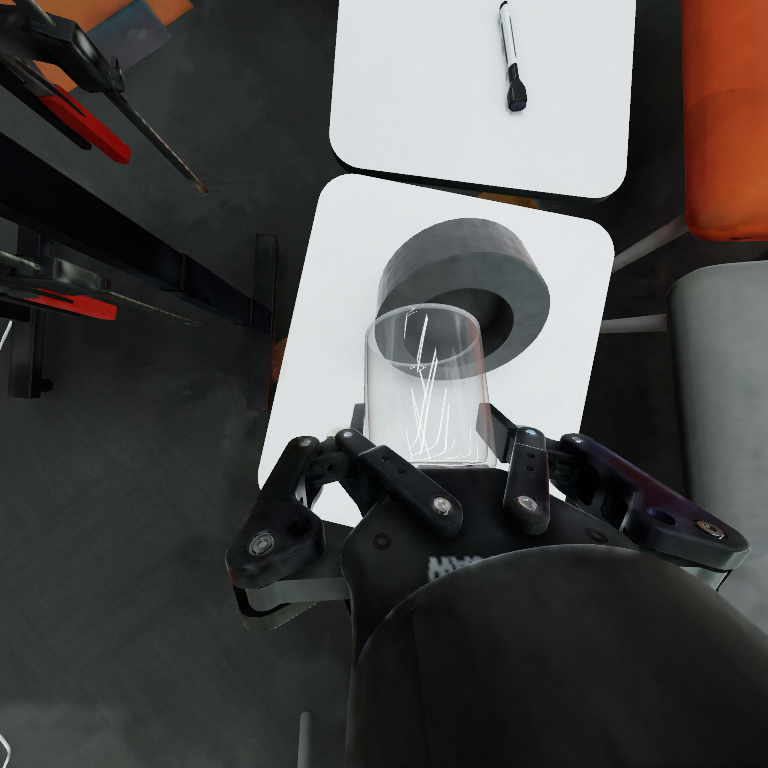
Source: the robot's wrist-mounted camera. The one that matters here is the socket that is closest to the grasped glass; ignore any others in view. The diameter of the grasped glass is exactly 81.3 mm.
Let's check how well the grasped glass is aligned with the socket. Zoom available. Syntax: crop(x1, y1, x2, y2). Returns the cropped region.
crop(270, 240, 620, 590)
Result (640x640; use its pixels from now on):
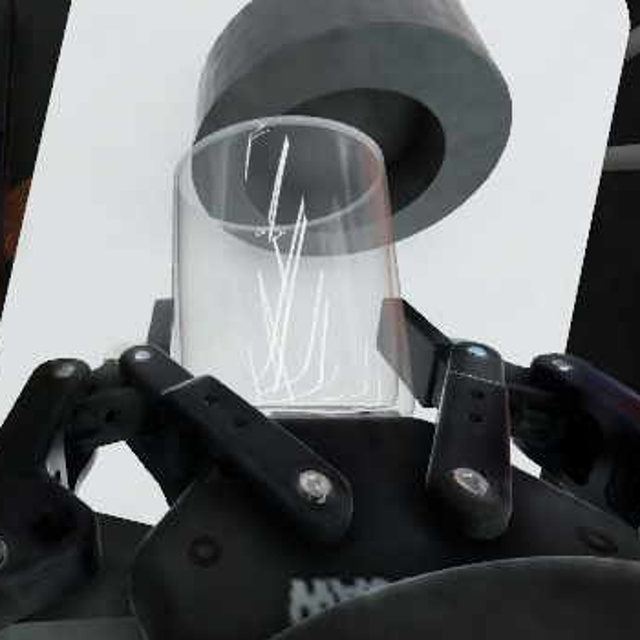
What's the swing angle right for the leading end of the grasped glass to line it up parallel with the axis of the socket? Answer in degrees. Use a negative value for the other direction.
-2.1
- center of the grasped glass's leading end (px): (275, 183)
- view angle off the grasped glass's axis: 59.1°
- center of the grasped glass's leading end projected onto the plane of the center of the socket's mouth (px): (273, 152)
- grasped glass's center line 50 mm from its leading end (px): (282, 304)
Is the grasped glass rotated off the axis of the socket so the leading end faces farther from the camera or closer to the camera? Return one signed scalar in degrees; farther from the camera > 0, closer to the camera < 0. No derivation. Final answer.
-13.0
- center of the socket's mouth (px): (339, 173)
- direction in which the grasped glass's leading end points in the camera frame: [0.01, -0.94, 0.35]
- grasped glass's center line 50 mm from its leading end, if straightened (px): (283, 291)
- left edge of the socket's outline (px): (245, 189)
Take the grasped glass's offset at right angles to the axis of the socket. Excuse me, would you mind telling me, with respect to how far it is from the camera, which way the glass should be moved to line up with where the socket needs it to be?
Farther from the camera
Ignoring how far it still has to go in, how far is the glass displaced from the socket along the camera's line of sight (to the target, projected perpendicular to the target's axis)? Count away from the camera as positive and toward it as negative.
-19.2 mm
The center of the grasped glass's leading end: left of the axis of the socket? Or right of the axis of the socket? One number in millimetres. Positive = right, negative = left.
-26.4
